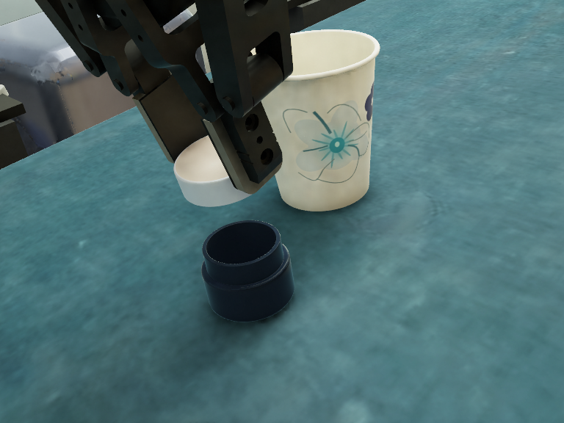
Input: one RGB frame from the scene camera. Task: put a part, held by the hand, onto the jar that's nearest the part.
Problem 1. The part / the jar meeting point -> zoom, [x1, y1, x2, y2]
[160, 120, 320, 280]
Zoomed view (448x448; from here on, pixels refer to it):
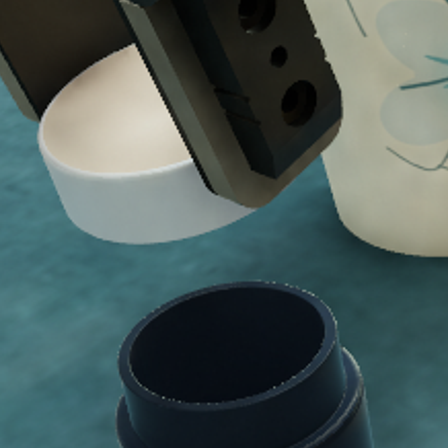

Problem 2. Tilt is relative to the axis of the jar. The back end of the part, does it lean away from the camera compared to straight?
No

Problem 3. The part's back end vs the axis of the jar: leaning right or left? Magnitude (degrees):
left, 7 deg

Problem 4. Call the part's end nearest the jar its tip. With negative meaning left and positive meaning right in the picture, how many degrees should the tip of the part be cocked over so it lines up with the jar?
-7°

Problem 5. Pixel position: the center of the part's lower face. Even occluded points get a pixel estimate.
(188, 162)

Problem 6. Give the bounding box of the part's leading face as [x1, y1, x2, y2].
[64, 88, 316, 244]

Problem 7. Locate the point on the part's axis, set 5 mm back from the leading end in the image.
(179, 135)

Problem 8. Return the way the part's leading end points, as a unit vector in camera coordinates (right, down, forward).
[0.24, 0.78, 0.58]

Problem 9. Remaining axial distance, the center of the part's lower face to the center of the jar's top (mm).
33 mm

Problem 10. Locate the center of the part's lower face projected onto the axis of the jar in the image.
(189, 163)

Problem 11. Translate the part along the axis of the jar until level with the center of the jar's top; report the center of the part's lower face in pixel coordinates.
(226, 340)
